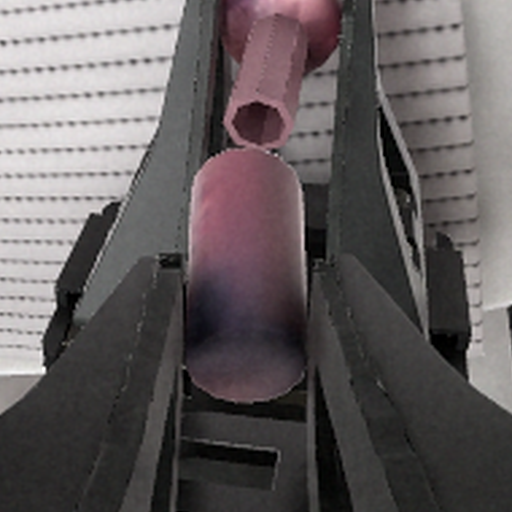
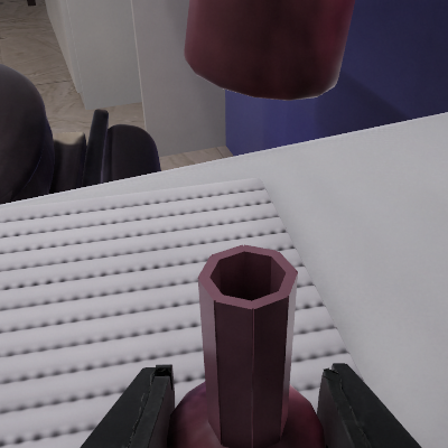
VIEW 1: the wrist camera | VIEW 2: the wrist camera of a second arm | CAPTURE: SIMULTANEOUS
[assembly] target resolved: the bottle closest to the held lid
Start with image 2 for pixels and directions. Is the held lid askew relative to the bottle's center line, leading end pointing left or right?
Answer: Left

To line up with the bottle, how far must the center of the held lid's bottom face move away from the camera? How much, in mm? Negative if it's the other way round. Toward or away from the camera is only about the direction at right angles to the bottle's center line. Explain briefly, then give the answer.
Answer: Image 2: leading end at [260, 72], bottle at [248, 274]
Image 1: leading end at [246, 190], bottle at [258, 124]
Let g be the gap along the axis, d the offset away from image 2's camera, and s the offset to the right in image 2
s ≈ 0.9 mm
In image 2 it looks 21.1 mm out along the axis: 0.77 g + 0.64 d - 0.01 s = 21.1
In image 1 it looks 9.9 mm out along the axis: 0.59 g - 0.8 d - 0.09 s = 9.9
Solving: g = 23.4 mm, d = 4.8 mm
So: -4.8

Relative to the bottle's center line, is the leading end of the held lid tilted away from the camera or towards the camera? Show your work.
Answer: If it were straight, the held lid would be seen about 69° from end-on
It's seen about 72° from end-on
Its tail end leans 72 - 69 = 3° away from the camera, so its leading end points towards the camera
So: Towards

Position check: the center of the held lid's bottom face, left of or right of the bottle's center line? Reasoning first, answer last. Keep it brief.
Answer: Leading end at [260, 72], bottle at [248, 274]
Gap along the axis ≈ 23.5 mm
Pushed straight on, it lands at [256, 251]
Its miss has a component of 7.5 px right
Scale that way ≈ 7.86 px/mm
Offset = 7.5 / 7.86 = 1.0 mm
So: Right
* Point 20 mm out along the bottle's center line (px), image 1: [241, 198]
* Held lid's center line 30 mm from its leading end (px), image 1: [246, 346]
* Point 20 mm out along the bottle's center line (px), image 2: [250, 124]
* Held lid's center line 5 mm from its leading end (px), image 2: [268, 22]
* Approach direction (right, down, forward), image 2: [0.00, 0.77, 0.64]
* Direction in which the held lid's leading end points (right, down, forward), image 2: [-0.14, 0.78, 0.60]
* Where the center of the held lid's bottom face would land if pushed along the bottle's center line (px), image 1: [266, 101]

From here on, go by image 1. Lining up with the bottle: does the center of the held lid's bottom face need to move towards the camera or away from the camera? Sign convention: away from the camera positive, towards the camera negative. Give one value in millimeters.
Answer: 4.9

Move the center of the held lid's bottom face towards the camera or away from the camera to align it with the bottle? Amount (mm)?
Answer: Away, 4.9 mm
